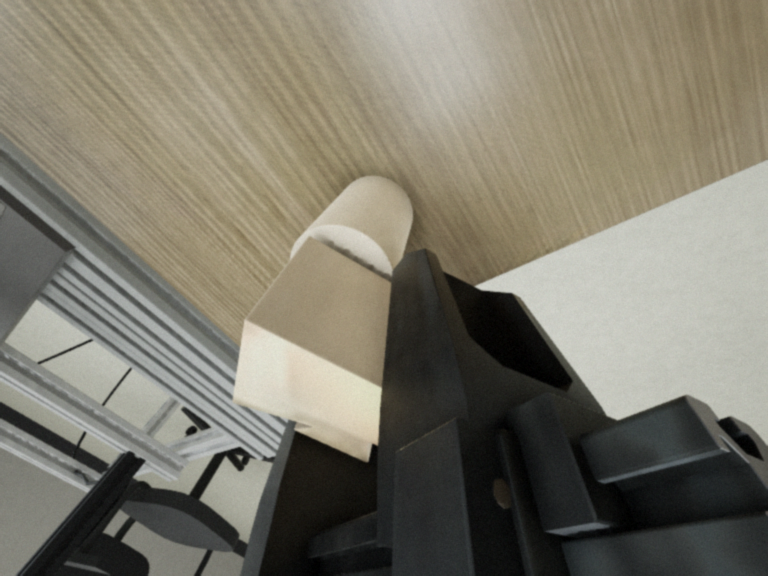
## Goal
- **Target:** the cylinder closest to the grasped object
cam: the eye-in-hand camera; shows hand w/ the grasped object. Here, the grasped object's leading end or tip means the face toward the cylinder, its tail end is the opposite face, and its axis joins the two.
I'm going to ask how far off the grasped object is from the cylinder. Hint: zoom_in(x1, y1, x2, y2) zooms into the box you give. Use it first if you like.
zoom_in(150, 80, 580, 510)
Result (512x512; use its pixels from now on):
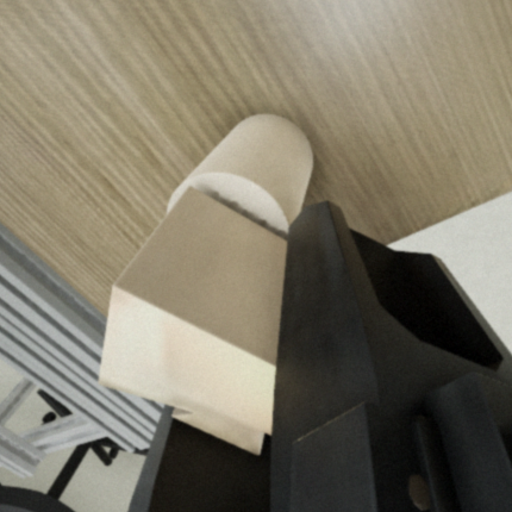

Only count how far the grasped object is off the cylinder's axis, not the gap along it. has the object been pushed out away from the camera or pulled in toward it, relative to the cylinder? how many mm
pushed out away from the camera, 6 mm

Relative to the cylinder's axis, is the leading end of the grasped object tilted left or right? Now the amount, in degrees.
Left, 1 degree

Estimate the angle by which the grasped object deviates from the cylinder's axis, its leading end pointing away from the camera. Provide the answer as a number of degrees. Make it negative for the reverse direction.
-4

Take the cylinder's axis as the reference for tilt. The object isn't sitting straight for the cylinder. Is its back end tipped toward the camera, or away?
Away

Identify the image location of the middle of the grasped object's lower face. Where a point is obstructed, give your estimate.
(296, 287)

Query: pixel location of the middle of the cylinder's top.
(226, 233)

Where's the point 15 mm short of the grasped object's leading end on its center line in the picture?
(285, 338)

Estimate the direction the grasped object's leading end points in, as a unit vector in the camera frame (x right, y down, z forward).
[0.18, -0.61, 0.77]

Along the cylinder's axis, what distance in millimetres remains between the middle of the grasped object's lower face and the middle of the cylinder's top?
2 mm

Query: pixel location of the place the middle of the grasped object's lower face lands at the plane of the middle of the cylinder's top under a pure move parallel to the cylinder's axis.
(297, 282)

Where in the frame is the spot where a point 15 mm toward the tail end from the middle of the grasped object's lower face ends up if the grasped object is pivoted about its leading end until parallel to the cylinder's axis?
(285, 334)
